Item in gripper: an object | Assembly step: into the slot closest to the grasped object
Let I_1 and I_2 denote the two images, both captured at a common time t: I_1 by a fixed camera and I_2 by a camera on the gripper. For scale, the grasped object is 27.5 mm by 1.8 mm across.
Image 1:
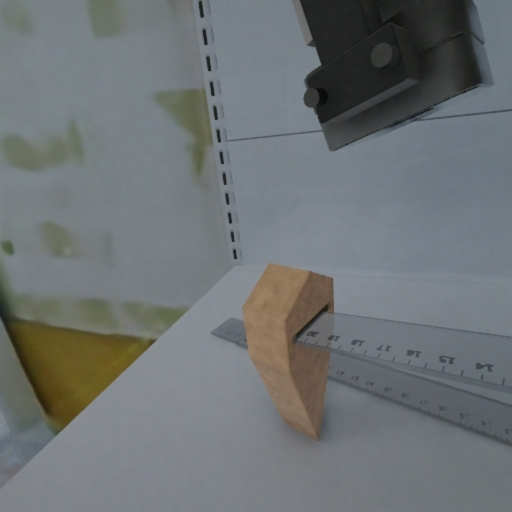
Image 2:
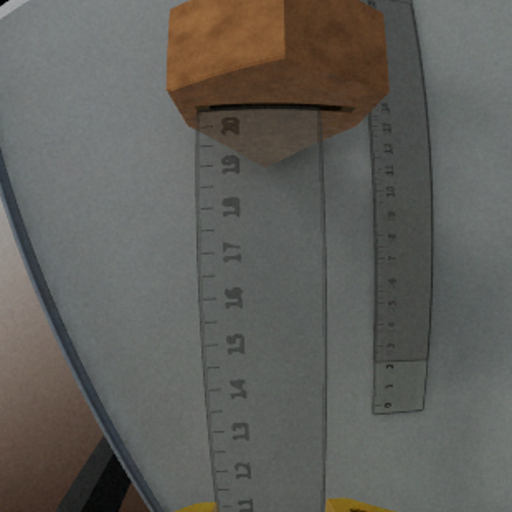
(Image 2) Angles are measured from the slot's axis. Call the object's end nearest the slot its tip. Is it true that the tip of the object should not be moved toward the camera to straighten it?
No
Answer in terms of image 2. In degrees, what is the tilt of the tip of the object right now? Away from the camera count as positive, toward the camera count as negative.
+7.8°
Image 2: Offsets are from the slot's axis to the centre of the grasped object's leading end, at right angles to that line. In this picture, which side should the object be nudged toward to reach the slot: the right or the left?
It should be nudged toward the right.
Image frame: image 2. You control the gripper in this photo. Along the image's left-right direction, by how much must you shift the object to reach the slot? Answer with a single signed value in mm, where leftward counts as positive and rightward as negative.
-3.9 mm
